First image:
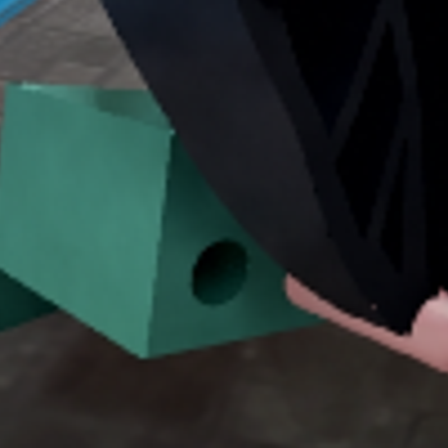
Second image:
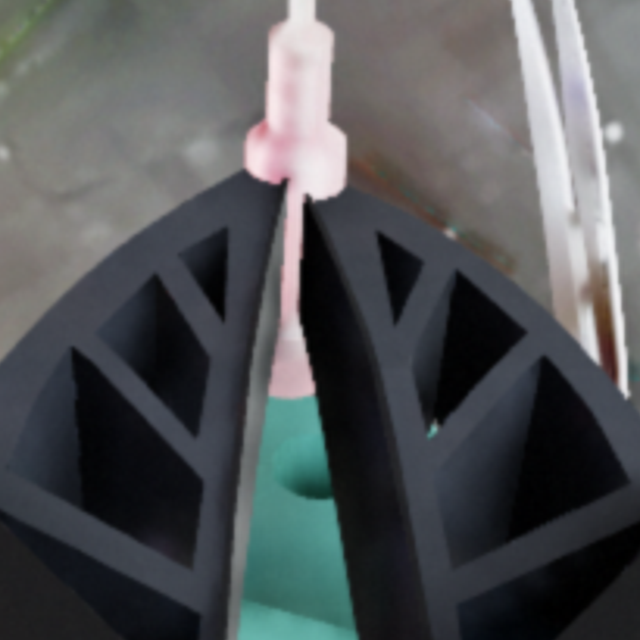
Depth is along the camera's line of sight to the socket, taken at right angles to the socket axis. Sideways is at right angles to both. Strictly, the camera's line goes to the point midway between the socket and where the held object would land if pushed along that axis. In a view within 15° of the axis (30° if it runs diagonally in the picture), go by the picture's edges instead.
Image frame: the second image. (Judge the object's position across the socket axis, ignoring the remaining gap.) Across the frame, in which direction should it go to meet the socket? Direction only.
right

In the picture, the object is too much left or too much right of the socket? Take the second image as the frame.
Too much left

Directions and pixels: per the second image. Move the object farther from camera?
Yes
